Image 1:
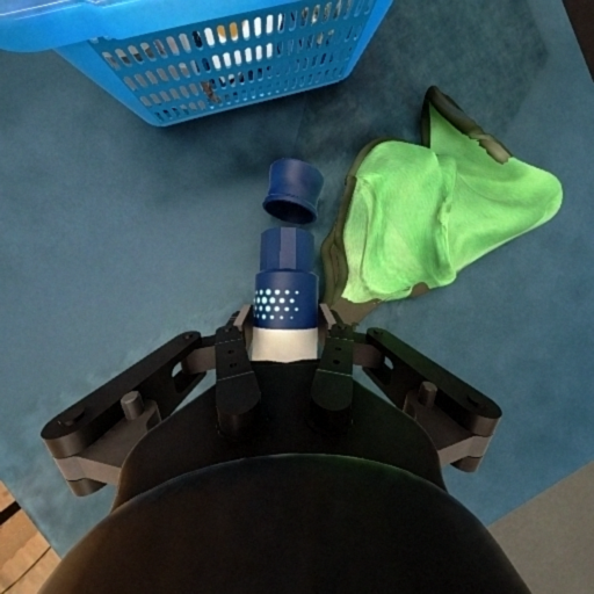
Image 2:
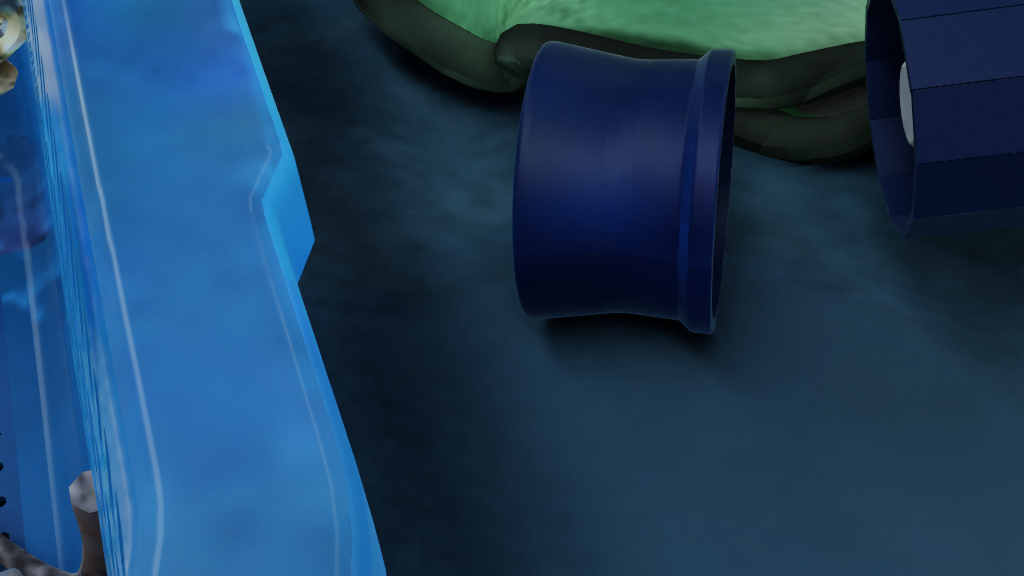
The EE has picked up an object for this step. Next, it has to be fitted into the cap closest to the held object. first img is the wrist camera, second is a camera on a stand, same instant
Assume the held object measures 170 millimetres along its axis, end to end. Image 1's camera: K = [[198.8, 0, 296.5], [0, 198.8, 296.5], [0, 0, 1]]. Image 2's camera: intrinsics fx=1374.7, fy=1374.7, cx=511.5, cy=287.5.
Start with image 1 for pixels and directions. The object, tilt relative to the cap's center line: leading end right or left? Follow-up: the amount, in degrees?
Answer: 11° left
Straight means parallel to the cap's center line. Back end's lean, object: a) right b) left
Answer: a
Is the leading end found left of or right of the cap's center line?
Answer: Right
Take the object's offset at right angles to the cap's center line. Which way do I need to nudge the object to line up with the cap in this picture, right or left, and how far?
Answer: Left, 2 mm
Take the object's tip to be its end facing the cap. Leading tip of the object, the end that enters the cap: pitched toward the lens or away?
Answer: Away
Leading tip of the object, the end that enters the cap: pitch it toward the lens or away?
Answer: Toward the lens
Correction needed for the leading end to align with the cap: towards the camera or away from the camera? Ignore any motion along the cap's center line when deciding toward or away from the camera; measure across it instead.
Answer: Away
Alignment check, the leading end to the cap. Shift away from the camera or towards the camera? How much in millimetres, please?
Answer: 18 mm away
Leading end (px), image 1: [287, 237]
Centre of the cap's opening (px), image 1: [289, 213]
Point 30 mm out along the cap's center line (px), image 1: [282, 247]
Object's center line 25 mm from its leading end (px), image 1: [286, 268]
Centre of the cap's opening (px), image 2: [724, 193]
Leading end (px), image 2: [887, 107]
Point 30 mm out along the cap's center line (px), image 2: [908, 205]
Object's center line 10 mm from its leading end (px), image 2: [952, 99]
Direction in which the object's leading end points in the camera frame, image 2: [-0.99, 0.11, 0.11]
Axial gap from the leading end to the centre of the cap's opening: 25 mm
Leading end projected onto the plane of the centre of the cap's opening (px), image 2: [728, 98]
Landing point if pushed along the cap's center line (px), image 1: [294, 205]
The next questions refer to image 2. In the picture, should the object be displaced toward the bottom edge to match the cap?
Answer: Yes
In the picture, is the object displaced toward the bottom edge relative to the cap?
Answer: No
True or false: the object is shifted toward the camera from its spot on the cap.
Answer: True
